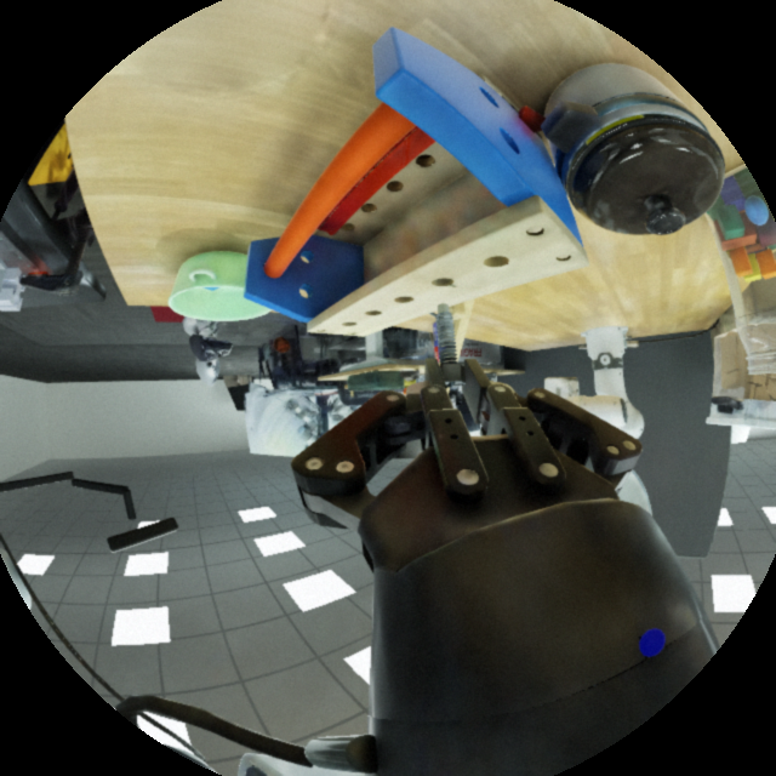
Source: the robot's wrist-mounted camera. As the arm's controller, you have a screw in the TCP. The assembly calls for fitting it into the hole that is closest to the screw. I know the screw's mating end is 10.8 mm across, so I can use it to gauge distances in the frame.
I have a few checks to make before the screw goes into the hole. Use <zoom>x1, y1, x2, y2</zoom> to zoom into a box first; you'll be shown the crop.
<zoom>350, 260, 490, 400</zoom>
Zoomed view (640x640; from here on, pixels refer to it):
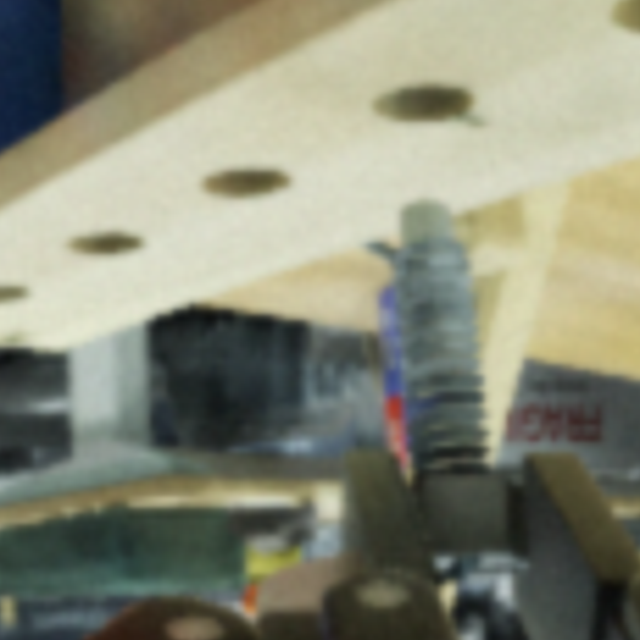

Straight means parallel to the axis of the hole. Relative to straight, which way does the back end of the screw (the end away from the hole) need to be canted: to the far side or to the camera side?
Far side

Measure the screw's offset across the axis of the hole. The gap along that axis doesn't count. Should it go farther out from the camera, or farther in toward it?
Farther in toward the camera, 4 mm.

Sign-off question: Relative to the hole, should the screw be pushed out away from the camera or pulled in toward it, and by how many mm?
In toward the camera, 4 mm

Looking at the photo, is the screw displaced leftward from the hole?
Yes

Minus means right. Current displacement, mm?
1 mm

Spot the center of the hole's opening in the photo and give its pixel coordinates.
(424, 105)

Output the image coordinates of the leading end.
(424, 209)

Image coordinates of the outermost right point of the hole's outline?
(476, 101)

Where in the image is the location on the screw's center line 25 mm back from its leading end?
(442, 377)

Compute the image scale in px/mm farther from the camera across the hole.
2.6

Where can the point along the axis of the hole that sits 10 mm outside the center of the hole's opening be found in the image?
(431, 172)

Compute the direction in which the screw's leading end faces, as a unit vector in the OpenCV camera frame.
[-0.03, -0.98, 0.20]

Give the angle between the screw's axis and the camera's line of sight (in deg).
63

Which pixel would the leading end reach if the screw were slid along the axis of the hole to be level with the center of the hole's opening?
(415, 116)
